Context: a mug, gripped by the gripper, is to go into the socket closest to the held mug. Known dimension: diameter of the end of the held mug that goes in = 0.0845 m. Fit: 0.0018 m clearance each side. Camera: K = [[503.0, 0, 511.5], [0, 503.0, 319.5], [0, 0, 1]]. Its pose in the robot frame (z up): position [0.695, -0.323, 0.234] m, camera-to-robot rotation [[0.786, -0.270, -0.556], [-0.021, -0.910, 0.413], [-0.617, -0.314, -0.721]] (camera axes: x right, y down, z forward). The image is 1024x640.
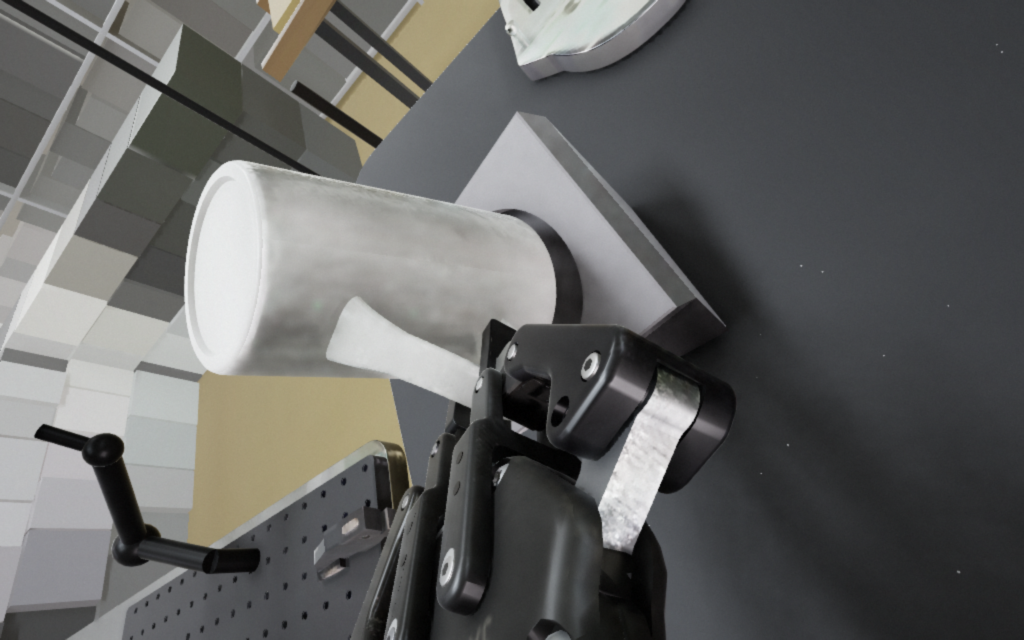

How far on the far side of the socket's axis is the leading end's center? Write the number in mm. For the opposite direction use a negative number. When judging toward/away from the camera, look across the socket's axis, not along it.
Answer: 0
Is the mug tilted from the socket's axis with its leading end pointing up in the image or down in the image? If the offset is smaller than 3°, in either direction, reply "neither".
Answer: down
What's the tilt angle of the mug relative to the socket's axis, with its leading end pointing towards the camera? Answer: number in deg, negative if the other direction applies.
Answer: 1
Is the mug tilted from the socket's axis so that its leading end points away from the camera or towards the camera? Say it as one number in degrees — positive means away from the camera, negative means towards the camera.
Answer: -1
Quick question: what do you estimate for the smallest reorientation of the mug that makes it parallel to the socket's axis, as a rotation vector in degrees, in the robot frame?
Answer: [14, -1, 1]
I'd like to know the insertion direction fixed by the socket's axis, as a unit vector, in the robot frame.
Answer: [0.11, 0.48, -0.87]
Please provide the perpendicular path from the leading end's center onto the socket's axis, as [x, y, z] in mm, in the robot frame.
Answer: [-0.3, 0.0, 0.0]
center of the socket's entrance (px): (510, 292)
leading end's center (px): (491, 297)
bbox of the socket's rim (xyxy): [451, 208, 582, 372]
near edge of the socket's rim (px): (579, 275)
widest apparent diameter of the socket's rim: 165 px
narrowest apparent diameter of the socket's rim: 128 px
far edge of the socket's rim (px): (454, 307)
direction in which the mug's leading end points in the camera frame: [0.67, 0.05, 0.74]
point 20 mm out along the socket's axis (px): (486, 299)
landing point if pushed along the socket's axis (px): (511, 292)
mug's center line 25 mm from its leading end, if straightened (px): (456, 306)
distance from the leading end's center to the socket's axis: 0 mm
